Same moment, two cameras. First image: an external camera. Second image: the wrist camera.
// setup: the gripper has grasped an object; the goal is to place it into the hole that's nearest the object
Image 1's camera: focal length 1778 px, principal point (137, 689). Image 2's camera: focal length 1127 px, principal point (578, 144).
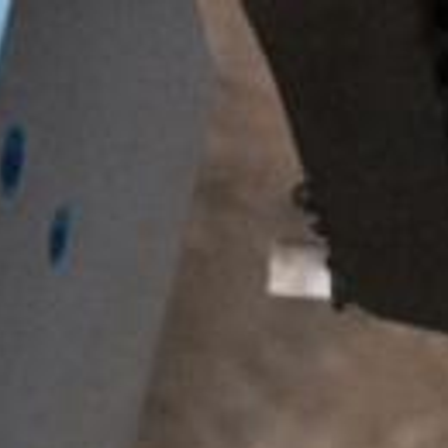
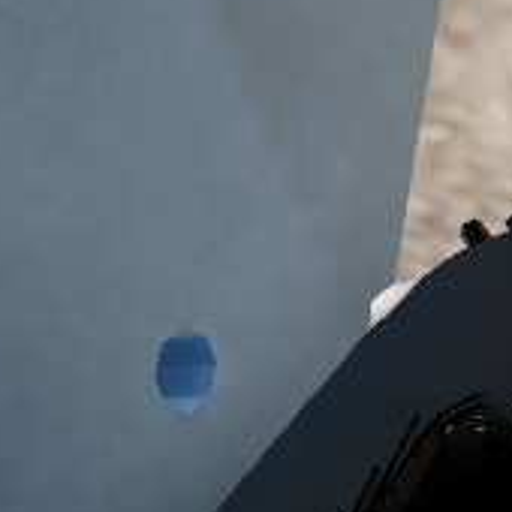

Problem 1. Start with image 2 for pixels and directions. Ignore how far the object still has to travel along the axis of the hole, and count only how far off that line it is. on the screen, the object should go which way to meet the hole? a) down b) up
a

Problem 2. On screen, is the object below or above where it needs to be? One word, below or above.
above

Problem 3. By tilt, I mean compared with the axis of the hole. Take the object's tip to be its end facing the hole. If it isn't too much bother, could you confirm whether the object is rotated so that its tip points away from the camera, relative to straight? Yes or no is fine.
Yes

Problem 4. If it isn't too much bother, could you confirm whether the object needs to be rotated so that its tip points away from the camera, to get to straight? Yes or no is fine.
No

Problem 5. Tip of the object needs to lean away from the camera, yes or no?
No

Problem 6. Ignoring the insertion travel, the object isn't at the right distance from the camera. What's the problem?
It's too close to the camera.

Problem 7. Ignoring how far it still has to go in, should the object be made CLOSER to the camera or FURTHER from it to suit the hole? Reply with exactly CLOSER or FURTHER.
FURTHER

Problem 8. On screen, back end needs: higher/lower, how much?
Lower, 6°

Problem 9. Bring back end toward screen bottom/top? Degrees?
Toward screen bottom, 6°
